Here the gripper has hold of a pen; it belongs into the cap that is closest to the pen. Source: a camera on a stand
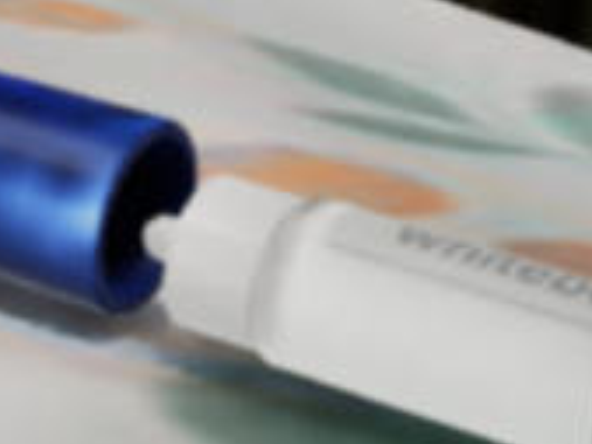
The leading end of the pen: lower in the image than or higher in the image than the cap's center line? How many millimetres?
lower, 1 mm
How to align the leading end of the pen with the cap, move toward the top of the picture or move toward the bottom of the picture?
up
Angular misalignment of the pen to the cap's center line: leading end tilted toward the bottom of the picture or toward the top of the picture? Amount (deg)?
0 deg
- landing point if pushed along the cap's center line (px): (136, 228)
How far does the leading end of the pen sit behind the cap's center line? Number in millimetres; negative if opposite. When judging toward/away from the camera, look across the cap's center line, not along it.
-1
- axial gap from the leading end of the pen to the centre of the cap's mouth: 1 mm
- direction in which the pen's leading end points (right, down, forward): [-0.84, -0.30, 0.45]
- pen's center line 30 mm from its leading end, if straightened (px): (488, 340)
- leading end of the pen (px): (146, 231)
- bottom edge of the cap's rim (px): (121, 302)
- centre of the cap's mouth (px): (147, 219)
